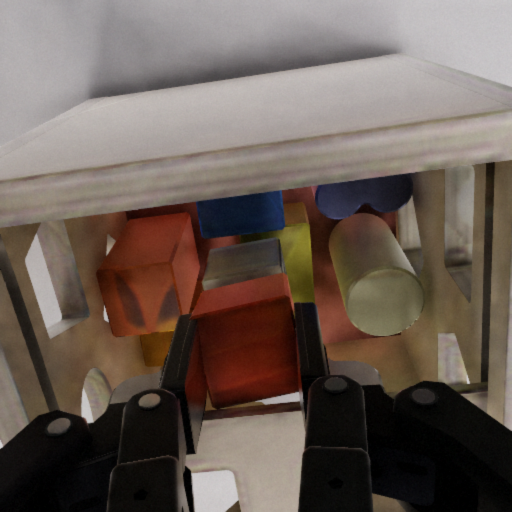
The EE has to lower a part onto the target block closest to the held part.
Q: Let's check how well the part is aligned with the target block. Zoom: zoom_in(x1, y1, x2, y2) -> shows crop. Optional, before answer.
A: zoom_in(170, 210, 390, 430)
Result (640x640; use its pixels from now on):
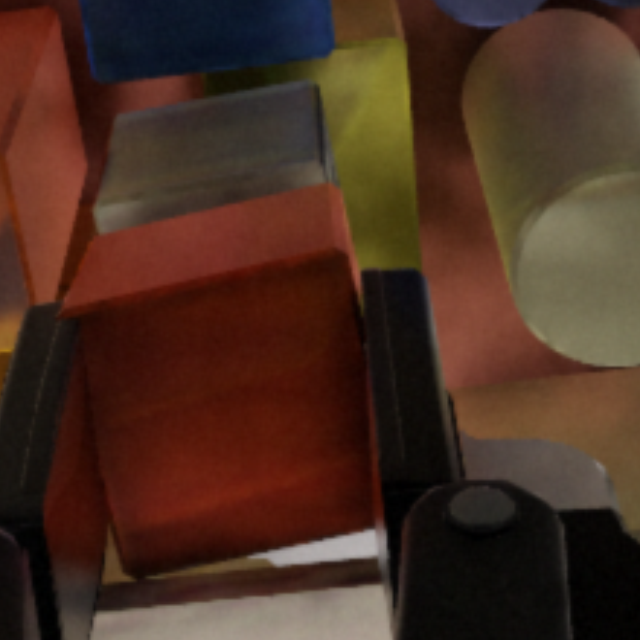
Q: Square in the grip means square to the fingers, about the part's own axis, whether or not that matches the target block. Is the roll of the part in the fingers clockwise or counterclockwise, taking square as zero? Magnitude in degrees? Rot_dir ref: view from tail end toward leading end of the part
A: 9° counterclockwise
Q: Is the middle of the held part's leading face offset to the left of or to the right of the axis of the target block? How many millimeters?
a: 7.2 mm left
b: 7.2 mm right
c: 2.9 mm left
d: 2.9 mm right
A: d
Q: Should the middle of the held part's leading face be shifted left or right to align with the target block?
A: left
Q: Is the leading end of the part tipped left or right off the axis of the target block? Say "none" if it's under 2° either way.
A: none
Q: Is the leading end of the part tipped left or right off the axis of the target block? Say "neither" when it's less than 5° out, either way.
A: neither
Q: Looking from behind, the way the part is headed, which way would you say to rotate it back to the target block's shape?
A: Clockwise.
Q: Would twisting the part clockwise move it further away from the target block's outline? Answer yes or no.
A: No
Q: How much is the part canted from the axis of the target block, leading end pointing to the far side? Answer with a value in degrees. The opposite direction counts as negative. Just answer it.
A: 12
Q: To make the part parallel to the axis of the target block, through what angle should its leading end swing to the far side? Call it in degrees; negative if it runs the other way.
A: -12
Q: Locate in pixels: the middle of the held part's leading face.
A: (241, 327)
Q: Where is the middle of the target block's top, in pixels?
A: (220, 247)
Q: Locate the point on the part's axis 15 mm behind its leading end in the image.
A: (237, 372)
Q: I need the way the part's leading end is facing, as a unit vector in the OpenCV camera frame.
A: [0.03, -0.20, 0.98]
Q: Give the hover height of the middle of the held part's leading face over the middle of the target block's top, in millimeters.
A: 19.7
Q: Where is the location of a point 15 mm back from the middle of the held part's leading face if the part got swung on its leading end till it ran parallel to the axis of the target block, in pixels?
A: (239, 399)
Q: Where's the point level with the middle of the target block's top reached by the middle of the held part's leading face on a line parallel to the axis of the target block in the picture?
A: (244, 247)
